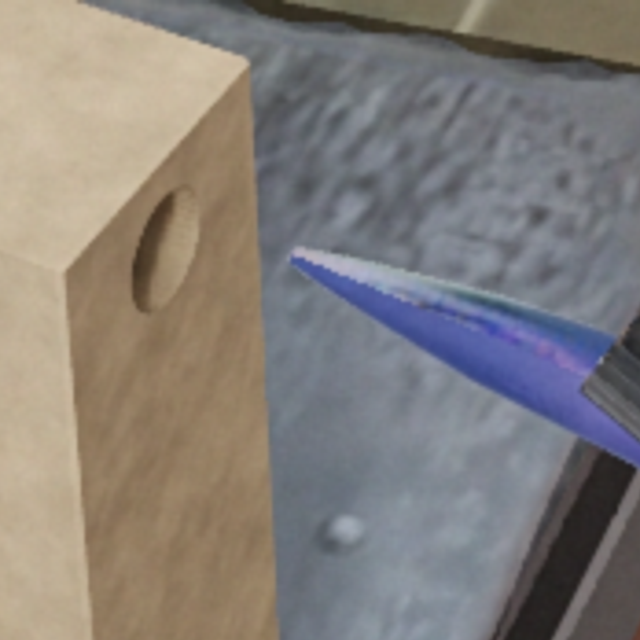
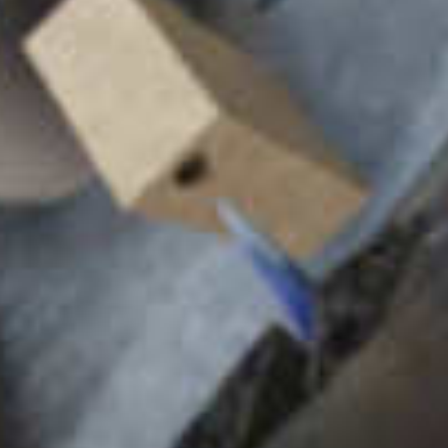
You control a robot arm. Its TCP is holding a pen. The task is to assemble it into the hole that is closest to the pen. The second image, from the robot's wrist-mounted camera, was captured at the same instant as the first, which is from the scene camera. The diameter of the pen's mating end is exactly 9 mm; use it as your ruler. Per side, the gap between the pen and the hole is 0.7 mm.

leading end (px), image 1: (292, 254)
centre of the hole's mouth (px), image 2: (196, 169)
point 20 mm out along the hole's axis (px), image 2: (245, 240)
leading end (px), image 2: (218, 198)
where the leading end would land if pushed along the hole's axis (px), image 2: (193, 161)
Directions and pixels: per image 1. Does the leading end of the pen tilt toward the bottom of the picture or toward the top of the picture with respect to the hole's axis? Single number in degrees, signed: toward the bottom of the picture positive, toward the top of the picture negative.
-4
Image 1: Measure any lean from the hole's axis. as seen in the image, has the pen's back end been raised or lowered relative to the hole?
it's been lowered.
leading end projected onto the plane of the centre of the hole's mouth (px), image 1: (172, 213)
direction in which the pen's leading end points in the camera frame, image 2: [-0.64, -0.64, 0.42]
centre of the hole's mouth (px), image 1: (165, 249)
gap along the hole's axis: 10.5 mm
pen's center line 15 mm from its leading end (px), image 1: (467, 329)
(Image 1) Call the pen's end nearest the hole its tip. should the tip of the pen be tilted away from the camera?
yes
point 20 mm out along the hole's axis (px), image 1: (393, 329)
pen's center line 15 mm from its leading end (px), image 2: (264, 254)
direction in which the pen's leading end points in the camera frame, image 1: [-0.88, -0.40, 0.27]
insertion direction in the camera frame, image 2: [-0.57, -0.63, 0.53]
